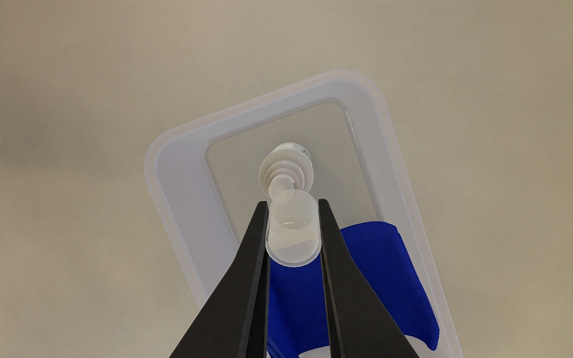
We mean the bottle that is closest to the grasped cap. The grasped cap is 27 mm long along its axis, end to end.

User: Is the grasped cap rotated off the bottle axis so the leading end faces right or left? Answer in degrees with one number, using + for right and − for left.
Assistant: -1

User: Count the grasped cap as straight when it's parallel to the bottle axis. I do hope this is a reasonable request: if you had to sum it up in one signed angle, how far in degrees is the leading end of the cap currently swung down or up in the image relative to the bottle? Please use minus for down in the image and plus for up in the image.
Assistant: +14°

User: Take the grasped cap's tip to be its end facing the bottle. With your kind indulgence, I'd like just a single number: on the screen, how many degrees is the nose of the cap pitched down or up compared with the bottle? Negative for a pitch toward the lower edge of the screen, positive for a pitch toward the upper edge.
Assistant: +14°

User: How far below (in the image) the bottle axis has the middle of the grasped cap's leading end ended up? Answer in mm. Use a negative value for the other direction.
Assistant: 3.6

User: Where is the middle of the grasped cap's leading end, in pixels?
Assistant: (294, 210)

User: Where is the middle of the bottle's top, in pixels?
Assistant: (281, 191)

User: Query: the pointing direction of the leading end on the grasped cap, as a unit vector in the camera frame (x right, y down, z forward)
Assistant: [0.03, -0.40, 0.92]

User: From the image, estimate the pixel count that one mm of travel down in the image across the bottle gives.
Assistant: 1.9

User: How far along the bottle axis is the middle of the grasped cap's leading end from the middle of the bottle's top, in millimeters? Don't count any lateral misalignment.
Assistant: Can't tell exactly when looking along the axis: roughly 9 to 28 mm. A side view would settle it.

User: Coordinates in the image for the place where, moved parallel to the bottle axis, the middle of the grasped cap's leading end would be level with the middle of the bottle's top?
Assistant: (295, 198)

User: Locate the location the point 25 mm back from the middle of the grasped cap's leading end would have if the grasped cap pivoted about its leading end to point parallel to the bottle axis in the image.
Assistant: (292, 227)
